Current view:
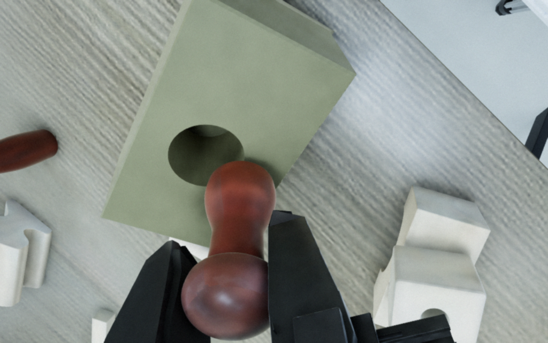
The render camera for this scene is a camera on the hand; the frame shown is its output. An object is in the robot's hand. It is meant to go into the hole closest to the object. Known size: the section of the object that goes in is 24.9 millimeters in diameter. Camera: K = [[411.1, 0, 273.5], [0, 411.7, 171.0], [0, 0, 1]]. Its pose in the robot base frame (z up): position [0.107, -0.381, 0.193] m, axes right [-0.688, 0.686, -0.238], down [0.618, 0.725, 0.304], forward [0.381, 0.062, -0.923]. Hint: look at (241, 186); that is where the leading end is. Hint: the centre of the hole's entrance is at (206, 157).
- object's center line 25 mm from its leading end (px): (237, 236)
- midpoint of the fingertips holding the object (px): (236, 248)
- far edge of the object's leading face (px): (241, 210)
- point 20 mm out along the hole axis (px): (205, 194)
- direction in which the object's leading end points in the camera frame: [-0.02, -0.61, 0.79]
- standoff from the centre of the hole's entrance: 2.3 mm
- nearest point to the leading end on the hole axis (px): (206, 161)
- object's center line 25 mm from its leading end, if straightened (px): (245, 236)

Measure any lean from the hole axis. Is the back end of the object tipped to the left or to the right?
left

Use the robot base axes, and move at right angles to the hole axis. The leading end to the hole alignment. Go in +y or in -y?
-y

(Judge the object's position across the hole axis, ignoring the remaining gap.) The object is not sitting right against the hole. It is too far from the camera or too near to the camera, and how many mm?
Too far from the camera, by 11.6 mm.

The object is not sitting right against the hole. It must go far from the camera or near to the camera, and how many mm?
Near to the camera, by 11.6 mm.

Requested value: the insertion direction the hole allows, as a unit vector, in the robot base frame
[0.00, -0.47, -0.88]

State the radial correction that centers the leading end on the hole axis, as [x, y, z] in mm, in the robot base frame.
[-1.0, -14.7, 7.8]

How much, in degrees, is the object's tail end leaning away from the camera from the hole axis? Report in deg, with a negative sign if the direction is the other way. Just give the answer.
0

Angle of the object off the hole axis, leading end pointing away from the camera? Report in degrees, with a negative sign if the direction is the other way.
0

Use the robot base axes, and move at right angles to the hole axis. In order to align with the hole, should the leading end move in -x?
yes

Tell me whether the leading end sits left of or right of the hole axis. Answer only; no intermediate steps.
right

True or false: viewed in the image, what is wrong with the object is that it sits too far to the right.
True
